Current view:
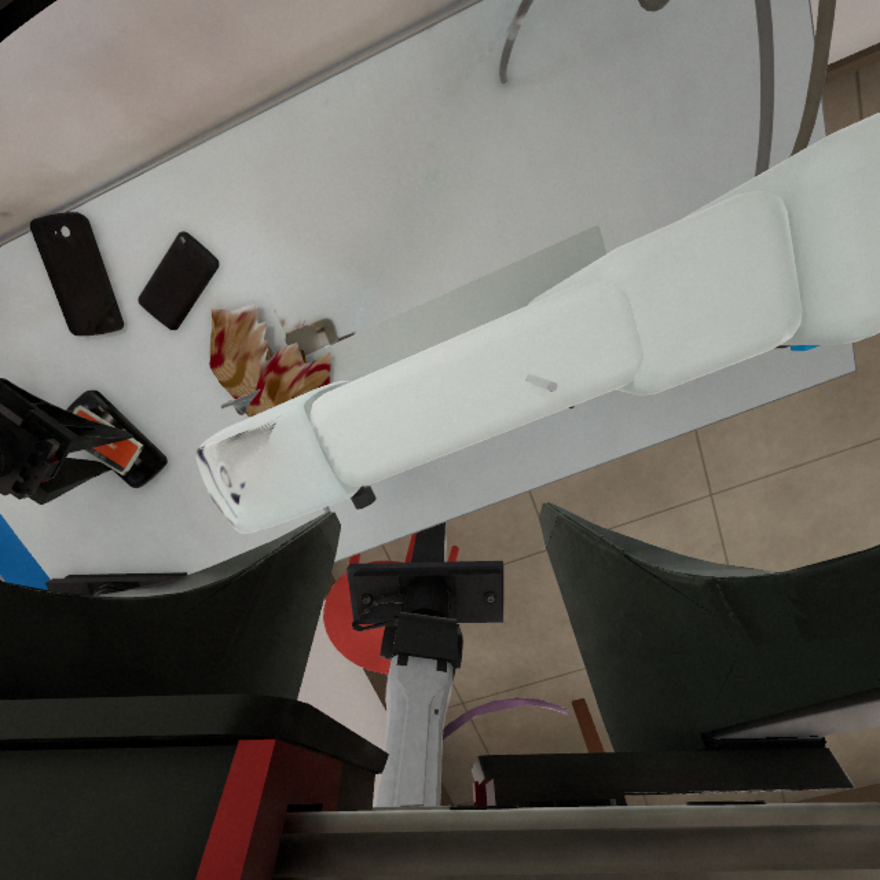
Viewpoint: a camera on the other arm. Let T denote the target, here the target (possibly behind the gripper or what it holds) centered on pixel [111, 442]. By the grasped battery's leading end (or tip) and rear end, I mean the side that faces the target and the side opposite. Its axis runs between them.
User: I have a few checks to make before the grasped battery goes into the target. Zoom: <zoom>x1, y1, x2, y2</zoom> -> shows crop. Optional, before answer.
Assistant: <zoom>30, 340, 170, 480</zoom>
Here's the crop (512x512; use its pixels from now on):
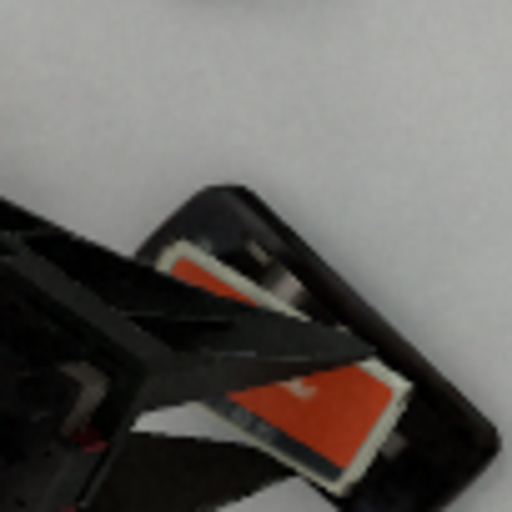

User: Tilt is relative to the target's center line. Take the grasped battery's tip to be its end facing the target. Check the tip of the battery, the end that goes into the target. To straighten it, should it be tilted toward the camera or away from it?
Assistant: Toward the camera

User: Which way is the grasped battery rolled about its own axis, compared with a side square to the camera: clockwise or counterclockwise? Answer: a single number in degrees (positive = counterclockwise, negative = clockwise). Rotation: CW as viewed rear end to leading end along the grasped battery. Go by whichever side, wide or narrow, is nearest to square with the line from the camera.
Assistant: 31.1

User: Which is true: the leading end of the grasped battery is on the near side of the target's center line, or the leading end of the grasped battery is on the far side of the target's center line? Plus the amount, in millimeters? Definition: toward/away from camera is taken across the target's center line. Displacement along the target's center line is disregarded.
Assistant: 2.7 mm to the far side

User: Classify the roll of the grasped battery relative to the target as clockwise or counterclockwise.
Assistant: counterclockwise
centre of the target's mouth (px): (298, 374)
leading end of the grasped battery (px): (266, 368)
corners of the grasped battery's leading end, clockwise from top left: (178, 234), (418, 386), (349, 494), (112, 350)
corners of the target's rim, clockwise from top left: (247, 231), (441, 418), (346, 509), (153, 330)
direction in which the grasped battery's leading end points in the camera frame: [-0.04, -0.31, 0.95]
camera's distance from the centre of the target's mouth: 63.3 cm
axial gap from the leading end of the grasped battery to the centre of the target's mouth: 6.9 mm
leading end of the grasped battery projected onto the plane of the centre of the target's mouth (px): (285, 363)
